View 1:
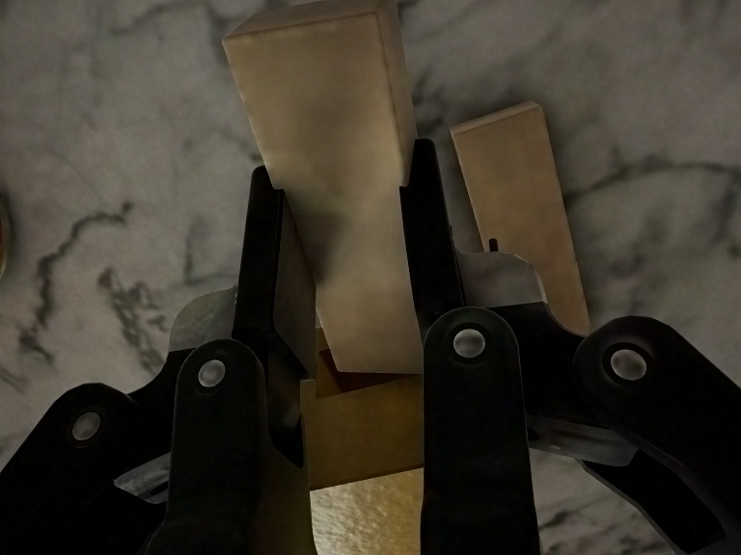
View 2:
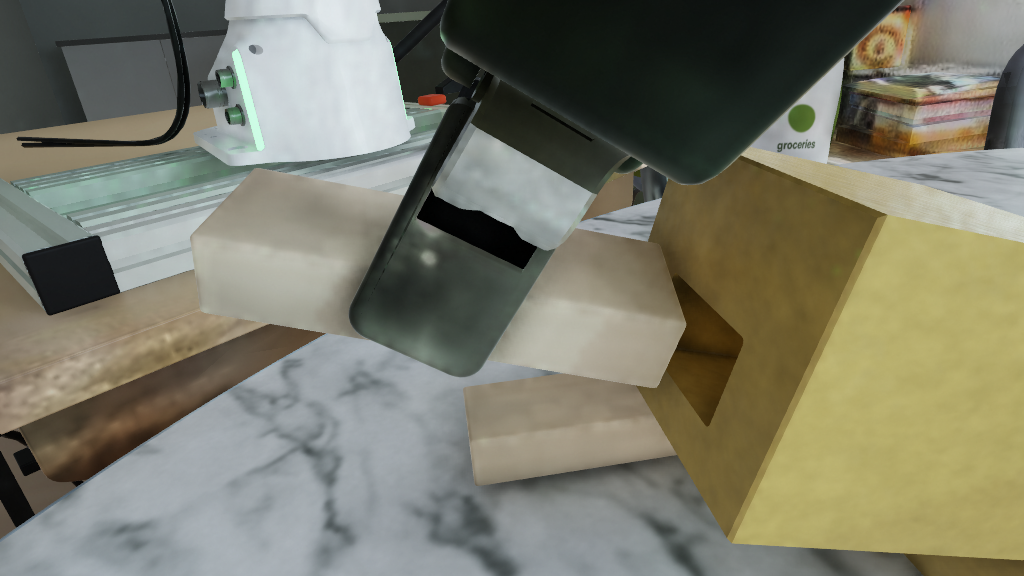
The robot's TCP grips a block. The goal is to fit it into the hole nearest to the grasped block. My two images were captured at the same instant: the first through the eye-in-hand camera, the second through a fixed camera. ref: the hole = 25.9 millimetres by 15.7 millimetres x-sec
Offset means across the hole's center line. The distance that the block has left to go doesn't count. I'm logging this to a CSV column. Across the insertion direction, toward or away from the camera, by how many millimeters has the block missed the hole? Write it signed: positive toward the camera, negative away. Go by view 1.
3.8
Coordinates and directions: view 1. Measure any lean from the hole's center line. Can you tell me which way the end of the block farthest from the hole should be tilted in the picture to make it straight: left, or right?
Left
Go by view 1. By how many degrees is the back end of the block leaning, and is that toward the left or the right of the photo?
8°, toward the right.
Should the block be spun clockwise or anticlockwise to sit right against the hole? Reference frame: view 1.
anticlockwise
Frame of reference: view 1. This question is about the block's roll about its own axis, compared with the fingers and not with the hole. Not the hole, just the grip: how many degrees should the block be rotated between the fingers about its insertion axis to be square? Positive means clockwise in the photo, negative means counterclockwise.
-11°
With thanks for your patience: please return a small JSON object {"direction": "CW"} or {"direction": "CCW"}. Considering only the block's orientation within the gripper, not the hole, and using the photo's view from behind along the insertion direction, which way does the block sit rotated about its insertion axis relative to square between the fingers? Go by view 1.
{"direction": "CW"}
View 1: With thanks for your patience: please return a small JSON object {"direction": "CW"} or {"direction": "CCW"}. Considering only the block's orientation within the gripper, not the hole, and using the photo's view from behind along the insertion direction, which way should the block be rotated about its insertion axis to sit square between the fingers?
{"direction": "CCW"}
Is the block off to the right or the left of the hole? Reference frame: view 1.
It's off to the right.
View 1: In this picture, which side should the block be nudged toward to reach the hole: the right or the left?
It should be nudged toward the left.
